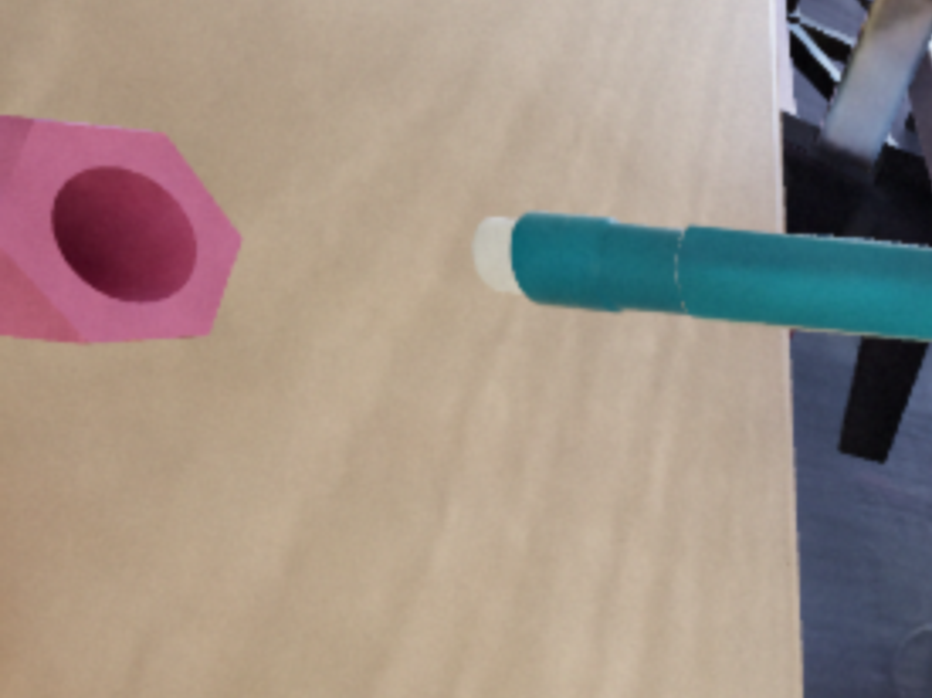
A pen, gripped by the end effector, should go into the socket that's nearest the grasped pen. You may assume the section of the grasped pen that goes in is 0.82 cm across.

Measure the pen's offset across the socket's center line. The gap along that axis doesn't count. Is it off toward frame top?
Yes

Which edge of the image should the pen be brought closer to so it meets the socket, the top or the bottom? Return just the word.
bottom

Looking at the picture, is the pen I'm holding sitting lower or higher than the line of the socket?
higher

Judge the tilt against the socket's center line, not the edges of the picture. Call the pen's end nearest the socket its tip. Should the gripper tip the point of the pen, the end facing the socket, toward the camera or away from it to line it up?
Away from it

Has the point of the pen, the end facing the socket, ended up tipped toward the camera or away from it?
Toward the camera

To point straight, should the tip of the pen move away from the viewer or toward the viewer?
away
